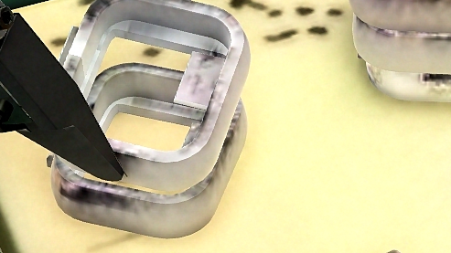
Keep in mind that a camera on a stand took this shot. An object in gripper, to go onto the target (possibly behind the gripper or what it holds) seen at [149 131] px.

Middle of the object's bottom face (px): (150, 99)
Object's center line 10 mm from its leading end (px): (147, 76)
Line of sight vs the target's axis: 46 degrees
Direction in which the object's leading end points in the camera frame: [0.01, 0.56, 0.83]
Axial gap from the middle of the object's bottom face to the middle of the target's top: 17.6 mm
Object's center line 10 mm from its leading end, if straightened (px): (148, 69)
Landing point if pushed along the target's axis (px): (152, 149)
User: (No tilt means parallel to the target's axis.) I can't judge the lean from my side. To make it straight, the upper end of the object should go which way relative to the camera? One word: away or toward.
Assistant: away
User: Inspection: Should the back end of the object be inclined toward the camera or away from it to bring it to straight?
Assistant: The back end should be inclined 13° away from the camera.
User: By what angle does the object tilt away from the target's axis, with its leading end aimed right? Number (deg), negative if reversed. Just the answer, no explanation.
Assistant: 2
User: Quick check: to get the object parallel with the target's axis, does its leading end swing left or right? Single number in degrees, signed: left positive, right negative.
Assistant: 2
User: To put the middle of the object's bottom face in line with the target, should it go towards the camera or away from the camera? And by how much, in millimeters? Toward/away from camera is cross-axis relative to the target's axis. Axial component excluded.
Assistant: 6.9 mm away
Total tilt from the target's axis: 13 degrees
